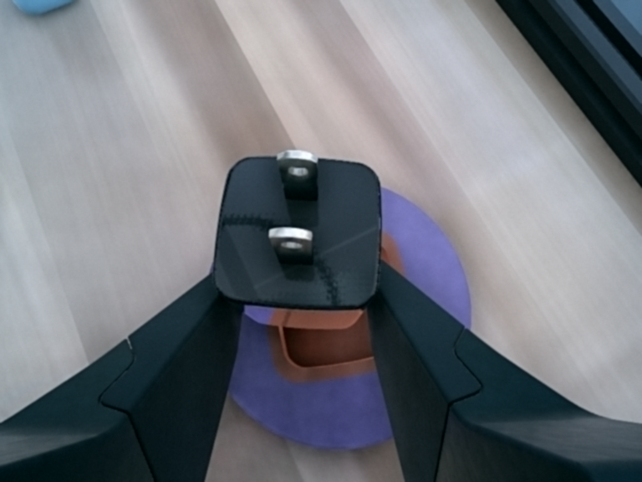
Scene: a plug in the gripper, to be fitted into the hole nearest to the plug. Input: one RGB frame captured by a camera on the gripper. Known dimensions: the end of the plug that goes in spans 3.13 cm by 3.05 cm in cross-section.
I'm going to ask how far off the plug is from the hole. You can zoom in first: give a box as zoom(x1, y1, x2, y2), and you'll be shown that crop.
zoom(170, 90, 530, 450)
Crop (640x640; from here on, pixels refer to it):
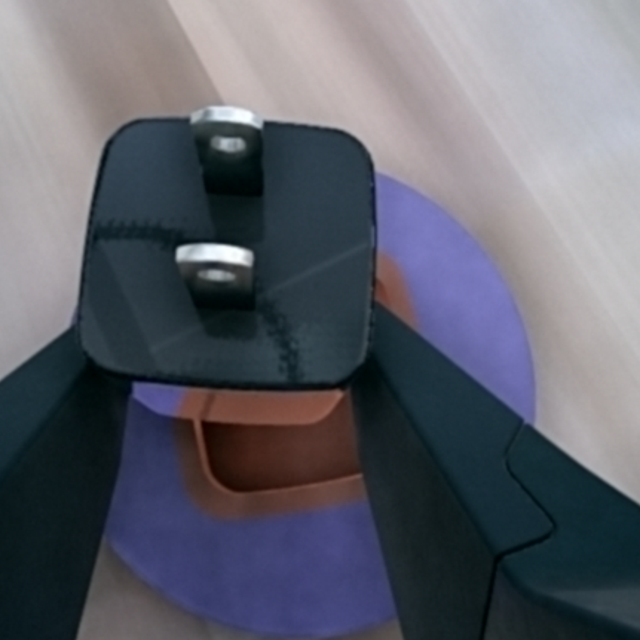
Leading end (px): [242, 324]
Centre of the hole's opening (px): [297, 375]
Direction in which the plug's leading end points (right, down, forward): [0.00, 0.29, 0.96]
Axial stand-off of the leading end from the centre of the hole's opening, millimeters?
Unclear from nearly end-on: roughly 0 to 11 mm. A look from the side would help.
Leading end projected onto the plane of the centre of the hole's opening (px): [243, 330]
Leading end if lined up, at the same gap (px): [299, 371]
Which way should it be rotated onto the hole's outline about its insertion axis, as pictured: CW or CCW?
CCW
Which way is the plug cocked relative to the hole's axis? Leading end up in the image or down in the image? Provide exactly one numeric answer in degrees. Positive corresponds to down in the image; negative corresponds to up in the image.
1.4
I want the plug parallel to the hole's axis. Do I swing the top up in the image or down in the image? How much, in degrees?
Down, 1.4°
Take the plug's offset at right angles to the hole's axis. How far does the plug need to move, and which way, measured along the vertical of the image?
7.4 mm toward the bottom
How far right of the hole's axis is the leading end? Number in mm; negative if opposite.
-8.7
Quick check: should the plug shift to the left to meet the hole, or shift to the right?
It should shift to the right.
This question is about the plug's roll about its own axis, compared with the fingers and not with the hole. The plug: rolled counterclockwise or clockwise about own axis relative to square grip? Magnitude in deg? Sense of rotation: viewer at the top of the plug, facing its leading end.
Clockwise, 5.6°
